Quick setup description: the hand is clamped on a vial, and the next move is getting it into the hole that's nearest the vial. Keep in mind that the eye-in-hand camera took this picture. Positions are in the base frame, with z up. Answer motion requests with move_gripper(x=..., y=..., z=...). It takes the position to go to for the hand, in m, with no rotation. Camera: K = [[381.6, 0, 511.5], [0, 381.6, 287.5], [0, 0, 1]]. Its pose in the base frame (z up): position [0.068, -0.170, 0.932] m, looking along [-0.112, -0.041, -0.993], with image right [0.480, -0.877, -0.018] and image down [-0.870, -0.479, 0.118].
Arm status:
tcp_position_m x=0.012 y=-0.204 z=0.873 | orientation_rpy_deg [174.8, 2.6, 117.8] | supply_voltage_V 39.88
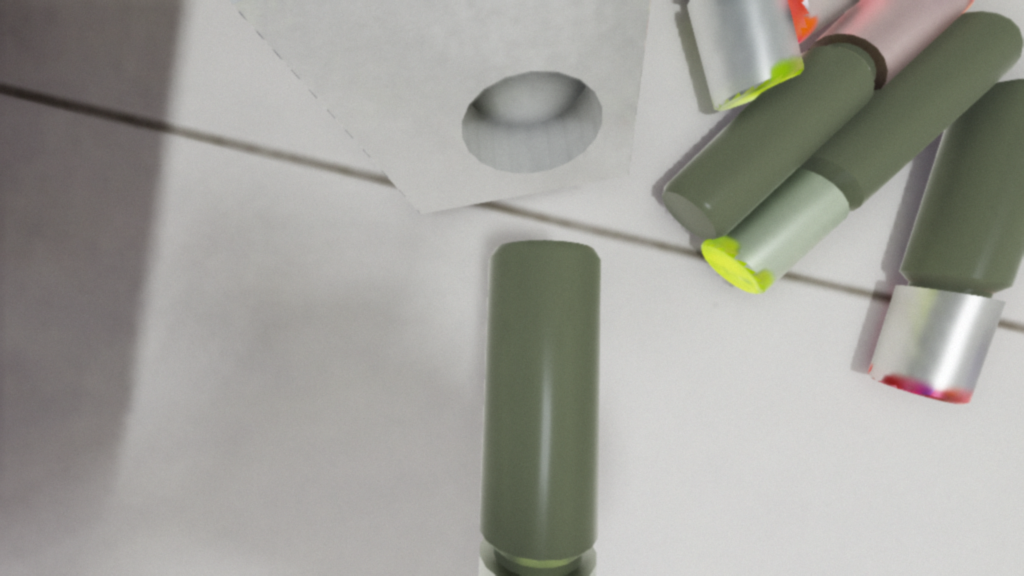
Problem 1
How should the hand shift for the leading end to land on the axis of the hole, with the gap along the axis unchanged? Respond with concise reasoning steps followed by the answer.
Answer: Now at x=0.012 y=-0.204 z=0.873
Move by x=0.005 y=0.004 z=0.013
x: 0.012 + 0.005 = 0.017
y: -0.204 + 0.004 = -0.200
z: 0.873 + 0.013 = 0.886
So: move_gripper(x=0.017, y=-0.200, z=0.886)
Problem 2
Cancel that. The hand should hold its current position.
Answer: move_gripper(x=0.012, y=-0.204, z=0.873)
